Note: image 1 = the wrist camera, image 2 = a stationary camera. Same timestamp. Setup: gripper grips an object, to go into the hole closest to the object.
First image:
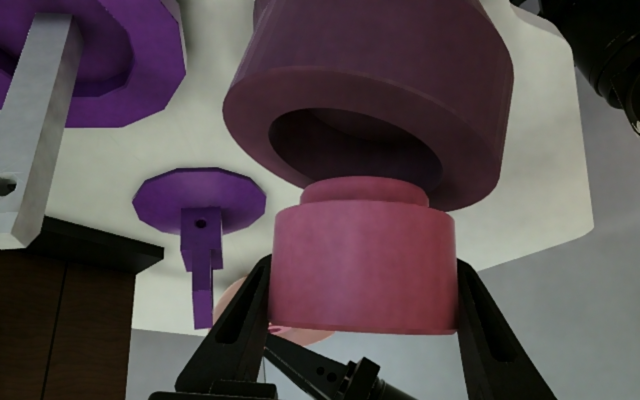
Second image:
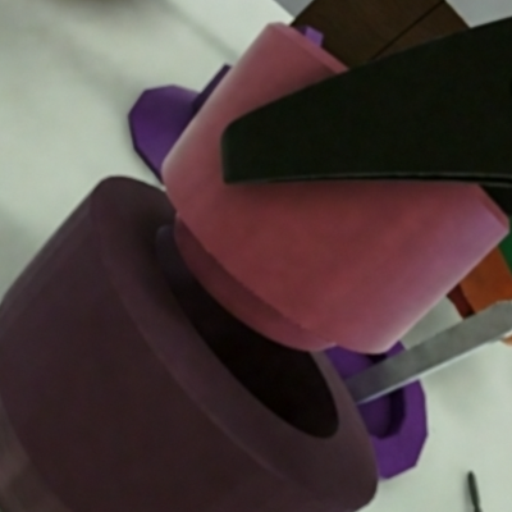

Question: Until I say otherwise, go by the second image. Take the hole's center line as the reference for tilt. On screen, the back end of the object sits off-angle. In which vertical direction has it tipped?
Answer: Up

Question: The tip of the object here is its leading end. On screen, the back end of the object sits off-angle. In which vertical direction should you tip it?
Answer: Down

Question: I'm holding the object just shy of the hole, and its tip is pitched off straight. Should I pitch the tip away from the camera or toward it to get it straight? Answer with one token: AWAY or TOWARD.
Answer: TOWARD

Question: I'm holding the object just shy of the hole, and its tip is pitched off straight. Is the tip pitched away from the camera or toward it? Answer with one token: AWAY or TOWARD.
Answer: AWAY

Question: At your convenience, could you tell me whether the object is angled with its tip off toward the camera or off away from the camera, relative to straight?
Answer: Away

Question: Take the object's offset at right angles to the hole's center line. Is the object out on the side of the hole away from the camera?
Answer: No

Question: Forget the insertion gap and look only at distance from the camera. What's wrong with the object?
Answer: Too close to the camera.

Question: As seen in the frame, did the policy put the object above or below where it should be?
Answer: Above

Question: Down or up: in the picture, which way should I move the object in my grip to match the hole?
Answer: down

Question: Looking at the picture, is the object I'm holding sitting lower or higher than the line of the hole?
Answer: higher
